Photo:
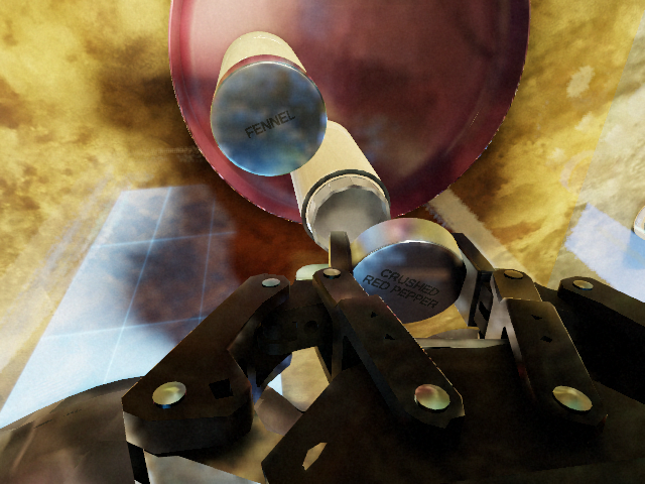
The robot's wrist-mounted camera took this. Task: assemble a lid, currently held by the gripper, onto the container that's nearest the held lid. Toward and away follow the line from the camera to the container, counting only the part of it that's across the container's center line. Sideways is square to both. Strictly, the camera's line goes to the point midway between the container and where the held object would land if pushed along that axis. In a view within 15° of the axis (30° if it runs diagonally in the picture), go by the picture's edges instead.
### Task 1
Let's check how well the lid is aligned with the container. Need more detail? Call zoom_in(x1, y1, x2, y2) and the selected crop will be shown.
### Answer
zoom_in(270, 100, 530, 360)
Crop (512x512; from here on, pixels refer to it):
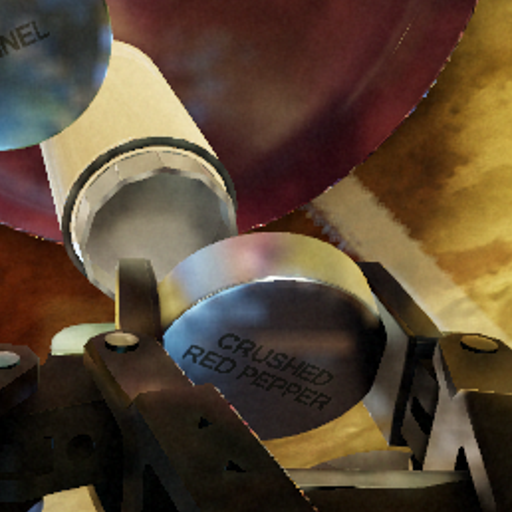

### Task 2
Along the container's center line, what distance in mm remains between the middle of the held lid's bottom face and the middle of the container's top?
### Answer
36 mm

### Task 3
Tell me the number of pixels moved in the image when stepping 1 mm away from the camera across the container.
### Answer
3.6

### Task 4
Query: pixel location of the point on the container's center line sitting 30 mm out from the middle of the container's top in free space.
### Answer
(192, 316)

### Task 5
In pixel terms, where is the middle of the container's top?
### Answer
(159, 241)

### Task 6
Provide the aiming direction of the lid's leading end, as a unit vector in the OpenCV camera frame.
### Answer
[-0.01, -0.65, 0.76]

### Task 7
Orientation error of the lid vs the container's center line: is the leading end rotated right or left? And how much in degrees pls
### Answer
11° right

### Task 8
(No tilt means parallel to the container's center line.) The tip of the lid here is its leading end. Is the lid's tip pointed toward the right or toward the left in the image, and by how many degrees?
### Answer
Toward the right, 11°

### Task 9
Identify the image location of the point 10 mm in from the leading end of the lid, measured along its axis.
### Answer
(265, 357)

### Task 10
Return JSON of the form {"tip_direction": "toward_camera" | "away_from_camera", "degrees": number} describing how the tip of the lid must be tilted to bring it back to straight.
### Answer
{"tip_direction": "away_from_camera", "degrees": 3}

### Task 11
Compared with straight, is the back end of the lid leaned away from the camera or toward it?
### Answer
Away from the camera

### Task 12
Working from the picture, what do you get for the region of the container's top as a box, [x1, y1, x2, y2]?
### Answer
[79, 167, 238, 307]

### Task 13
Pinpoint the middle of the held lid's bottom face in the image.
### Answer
(256, 320)

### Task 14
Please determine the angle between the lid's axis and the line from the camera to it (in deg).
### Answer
44

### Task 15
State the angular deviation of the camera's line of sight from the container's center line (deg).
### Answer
33

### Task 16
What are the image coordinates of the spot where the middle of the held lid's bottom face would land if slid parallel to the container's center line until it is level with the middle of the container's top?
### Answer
(207, 230)

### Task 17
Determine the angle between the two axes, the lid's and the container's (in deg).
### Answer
11
